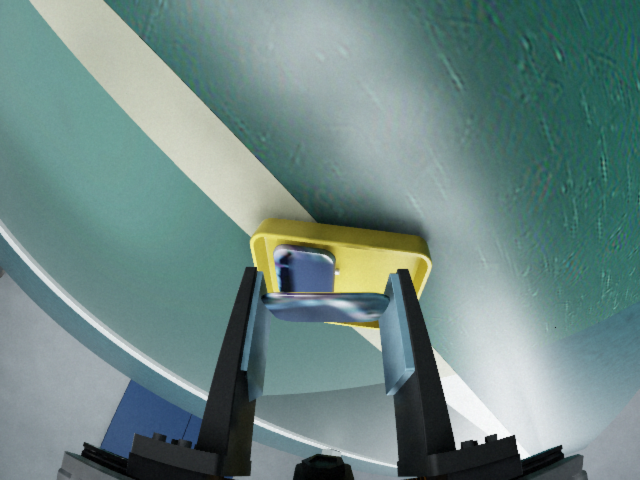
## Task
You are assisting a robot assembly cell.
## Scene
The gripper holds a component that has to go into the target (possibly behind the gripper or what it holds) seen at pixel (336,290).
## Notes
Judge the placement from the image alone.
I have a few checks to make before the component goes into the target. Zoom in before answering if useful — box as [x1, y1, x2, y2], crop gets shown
[190, 30, 570, 410]
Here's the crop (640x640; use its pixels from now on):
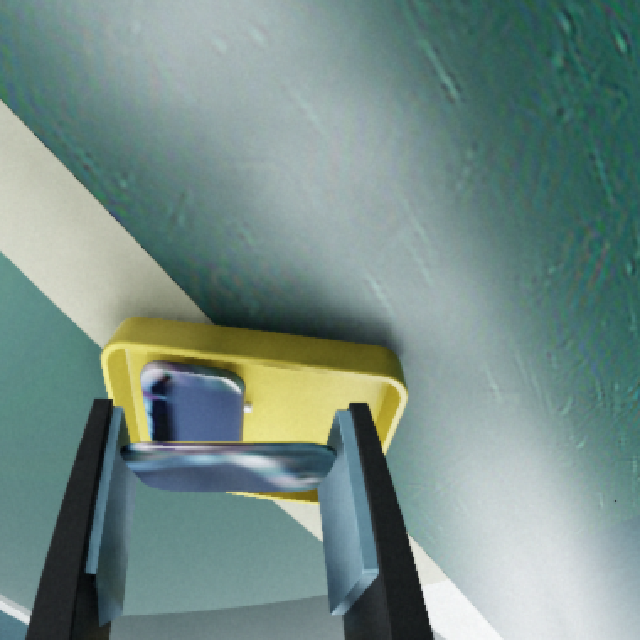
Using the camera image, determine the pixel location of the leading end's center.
[230, 465]
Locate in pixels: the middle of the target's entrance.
[246, 438]
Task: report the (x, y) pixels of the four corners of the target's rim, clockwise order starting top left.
[103, 344], [406, 383], [357, 507], [129, 473]
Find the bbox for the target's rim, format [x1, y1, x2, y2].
[103, 344, 406, 507]
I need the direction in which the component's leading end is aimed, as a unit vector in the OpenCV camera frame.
[0.03, -0.87, 0.49]
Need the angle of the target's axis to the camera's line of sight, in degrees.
51.0°
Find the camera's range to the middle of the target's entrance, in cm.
16.2 cm
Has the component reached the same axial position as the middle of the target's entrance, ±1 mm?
no
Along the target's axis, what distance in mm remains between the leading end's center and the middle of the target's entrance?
35 mm
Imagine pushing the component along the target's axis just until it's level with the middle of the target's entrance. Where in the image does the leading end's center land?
[250, 365]
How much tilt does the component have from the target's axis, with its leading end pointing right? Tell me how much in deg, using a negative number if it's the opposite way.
-9.6
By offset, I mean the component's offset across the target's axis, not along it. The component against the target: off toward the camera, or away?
toward the camera
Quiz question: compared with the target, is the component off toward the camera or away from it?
Toward it
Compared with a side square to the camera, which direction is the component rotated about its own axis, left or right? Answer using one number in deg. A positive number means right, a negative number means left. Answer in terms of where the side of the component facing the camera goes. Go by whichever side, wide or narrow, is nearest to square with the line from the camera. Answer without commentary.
-4.2
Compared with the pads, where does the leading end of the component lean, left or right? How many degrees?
Hard to tell from this view: somewhere between 24.0° left and 22.0° right. A closer look or another angle would help.
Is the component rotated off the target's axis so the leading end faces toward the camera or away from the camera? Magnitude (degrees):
toward, 19.0°
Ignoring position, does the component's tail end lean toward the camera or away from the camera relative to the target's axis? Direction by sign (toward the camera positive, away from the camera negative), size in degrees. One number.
-19.0
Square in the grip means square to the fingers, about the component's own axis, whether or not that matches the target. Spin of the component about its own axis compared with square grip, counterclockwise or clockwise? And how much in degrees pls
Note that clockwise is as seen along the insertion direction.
counterclockwise, 5.2°
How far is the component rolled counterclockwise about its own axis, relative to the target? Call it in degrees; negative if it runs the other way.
+3.4
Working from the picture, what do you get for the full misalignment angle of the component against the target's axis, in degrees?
21.2°
